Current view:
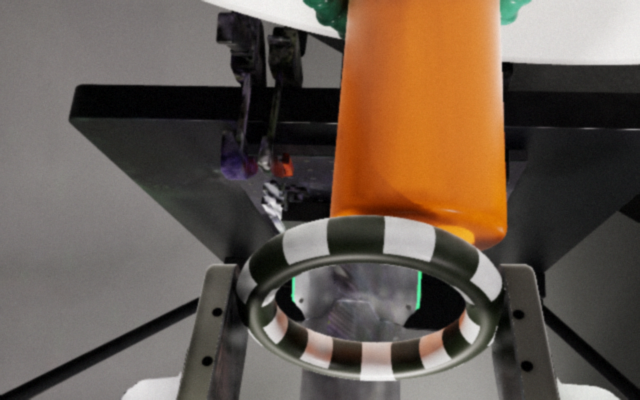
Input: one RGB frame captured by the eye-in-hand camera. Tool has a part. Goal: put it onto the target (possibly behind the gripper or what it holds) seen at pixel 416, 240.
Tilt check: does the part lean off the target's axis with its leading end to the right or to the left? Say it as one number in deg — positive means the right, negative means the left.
-1.8

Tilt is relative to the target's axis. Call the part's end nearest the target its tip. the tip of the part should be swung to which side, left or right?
right

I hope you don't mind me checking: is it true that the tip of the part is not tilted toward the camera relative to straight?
Yes

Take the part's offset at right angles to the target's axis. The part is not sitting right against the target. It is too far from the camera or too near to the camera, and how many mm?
Too far from the camera, by 2 mm.

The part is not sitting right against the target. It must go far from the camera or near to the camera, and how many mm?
Near to the camera, by 2 mm.

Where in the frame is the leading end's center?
(369, 290)

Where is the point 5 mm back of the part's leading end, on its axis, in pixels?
(369, 309)

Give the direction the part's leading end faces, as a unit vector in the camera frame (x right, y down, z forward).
[0.08, -0.75, 0.65]

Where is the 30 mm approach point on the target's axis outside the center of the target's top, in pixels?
(412, 375)

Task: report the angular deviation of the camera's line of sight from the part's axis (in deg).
57.2°

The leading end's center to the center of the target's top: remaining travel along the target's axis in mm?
12 mm

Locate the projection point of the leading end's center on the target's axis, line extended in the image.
(414, 291)

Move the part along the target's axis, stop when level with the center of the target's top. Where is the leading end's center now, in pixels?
(372, 241)

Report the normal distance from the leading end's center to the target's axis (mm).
10 mm
